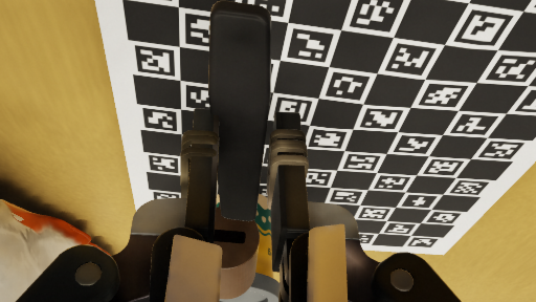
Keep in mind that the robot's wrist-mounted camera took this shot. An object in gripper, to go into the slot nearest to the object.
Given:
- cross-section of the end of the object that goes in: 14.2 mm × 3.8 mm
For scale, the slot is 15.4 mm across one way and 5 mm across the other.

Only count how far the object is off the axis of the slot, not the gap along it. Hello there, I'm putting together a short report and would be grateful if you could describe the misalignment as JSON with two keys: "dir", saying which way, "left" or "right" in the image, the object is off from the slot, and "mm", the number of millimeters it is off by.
{"dir": "right", "mm": 5}

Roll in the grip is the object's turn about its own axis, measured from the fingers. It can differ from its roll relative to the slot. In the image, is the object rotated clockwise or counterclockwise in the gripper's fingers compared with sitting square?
clockwise
